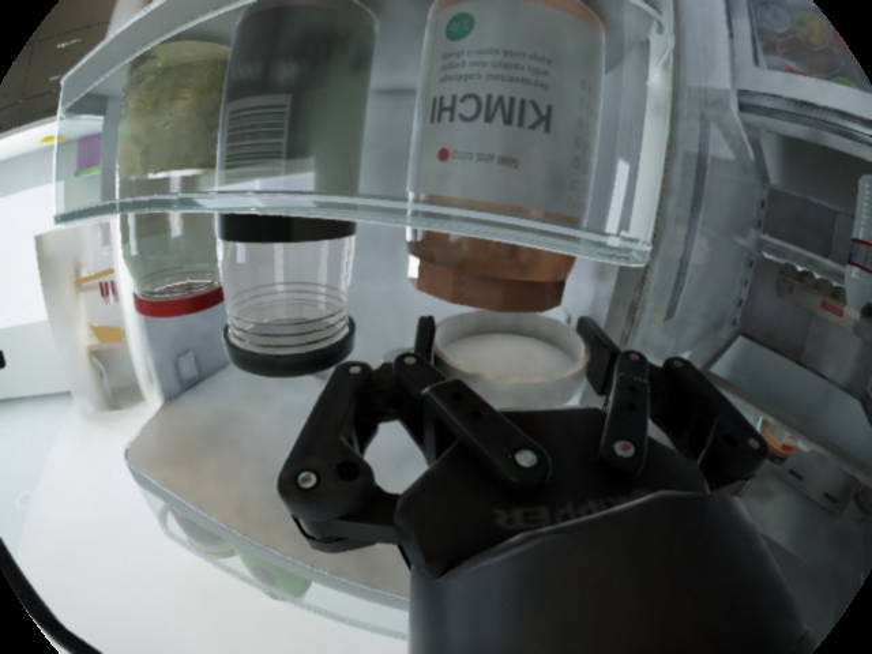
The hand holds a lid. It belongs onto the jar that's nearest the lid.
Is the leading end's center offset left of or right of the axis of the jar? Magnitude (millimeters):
right, 15.2 mm
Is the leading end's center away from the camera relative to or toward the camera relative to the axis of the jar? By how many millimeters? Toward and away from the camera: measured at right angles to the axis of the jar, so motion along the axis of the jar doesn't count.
Can't tell exactly from this view: probably between 5.0 mm toward and 6.0 mm away. A closer look or another angle would help.
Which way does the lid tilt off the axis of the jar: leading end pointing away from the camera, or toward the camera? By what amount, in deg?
toward, 3.3°
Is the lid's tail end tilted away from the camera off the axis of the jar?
yes
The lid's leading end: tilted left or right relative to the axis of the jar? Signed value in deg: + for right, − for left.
-5.7
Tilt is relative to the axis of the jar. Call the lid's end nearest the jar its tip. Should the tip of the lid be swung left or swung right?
It should be swung right.
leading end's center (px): (510, 337)
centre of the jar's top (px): (484, 285)
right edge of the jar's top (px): (560, 299)
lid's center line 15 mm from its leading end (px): (507, 365)
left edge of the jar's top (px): (411, 273)
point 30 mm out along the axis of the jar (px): (474, 347)
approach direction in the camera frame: [0.11, -0.92, -0.38]
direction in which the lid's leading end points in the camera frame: [0.00, -0.91, -0.41]
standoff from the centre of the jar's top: 21.5 mm
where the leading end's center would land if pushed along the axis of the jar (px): (519, 291)
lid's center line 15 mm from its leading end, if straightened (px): (504, 366)
